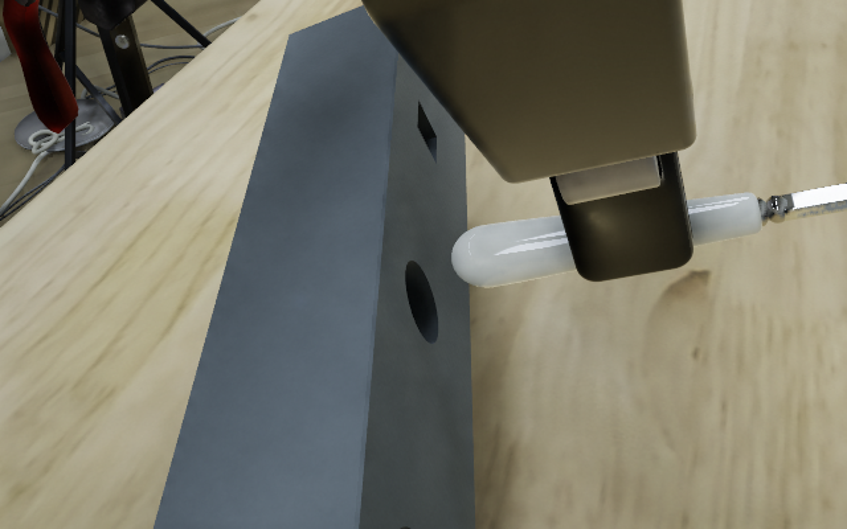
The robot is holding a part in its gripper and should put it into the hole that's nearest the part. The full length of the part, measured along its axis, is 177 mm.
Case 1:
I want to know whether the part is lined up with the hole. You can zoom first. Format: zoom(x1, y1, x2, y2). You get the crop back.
zoom(330, 140, 590, 400)
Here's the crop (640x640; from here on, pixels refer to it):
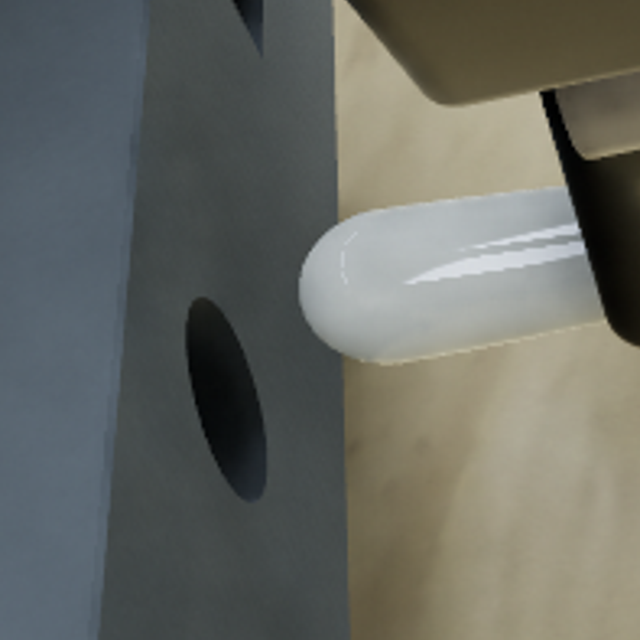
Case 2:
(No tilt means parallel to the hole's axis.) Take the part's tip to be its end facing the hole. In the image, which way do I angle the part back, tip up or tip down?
Tip down
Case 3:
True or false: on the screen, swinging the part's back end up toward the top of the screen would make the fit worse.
False
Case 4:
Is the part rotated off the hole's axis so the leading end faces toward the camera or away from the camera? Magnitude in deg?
1 deg away
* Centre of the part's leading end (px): x=302, y=299
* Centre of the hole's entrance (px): x=227, y=399
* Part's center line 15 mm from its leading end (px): x=472, y=271
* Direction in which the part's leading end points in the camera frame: [-0.94, 0.16, 0.29]
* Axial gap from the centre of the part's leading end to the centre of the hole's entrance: 8.9 mm
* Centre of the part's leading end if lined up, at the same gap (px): x=323, y=371
